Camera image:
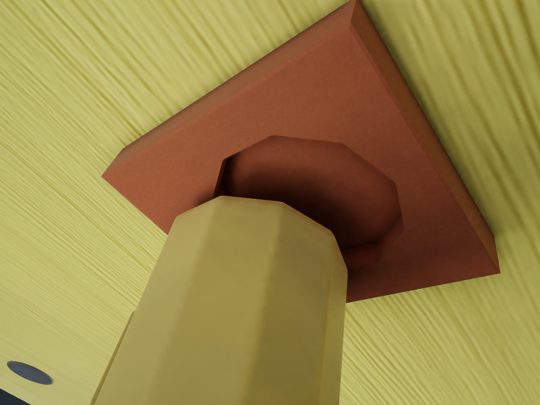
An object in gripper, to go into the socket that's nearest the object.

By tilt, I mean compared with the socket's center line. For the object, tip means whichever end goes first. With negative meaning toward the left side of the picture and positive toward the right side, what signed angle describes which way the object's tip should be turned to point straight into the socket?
+4°

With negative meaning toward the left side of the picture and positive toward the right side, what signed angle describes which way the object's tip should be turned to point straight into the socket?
+4°

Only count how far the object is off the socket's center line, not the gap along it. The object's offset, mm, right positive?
-14.7 mm

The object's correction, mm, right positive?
14.7 mm

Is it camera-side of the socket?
No.
